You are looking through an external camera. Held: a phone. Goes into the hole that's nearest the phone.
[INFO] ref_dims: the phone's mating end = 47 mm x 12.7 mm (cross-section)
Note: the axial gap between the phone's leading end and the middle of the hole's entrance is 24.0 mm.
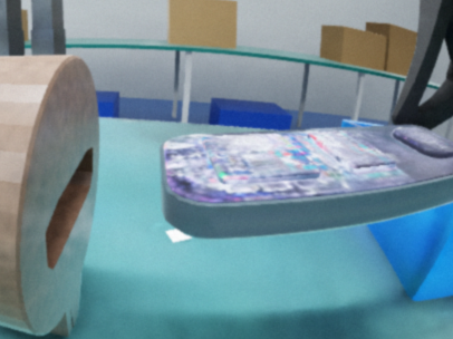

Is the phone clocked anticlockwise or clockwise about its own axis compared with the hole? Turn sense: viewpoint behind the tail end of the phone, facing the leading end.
Clockwise
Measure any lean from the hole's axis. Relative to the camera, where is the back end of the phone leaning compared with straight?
Toward the camera
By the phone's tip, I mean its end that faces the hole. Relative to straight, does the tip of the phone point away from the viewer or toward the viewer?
away
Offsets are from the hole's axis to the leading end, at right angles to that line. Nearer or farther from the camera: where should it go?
farther
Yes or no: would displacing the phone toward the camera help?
No
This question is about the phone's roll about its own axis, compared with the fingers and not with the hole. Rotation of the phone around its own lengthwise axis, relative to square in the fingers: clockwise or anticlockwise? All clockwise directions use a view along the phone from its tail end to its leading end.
Clockwise
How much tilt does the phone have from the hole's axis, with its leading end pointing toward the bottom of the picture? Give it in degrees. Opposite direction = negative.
6
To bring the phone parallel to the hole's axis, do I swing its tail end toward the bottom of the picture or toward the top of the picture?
Down
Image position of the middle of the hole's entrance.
(75, 197)
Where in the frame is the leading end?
(160, 177)
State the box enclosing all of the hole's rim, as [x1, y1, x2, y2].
[46, 148, 92, 269]
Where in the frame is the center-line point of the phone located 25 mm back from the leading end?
(250, 173)
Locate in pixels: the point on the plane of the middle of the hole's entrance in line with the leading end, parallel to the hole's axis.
(73, 169)
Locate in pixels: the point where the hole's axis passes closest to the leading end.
(156, 206)
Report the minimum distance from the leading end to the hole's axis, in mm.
10.7
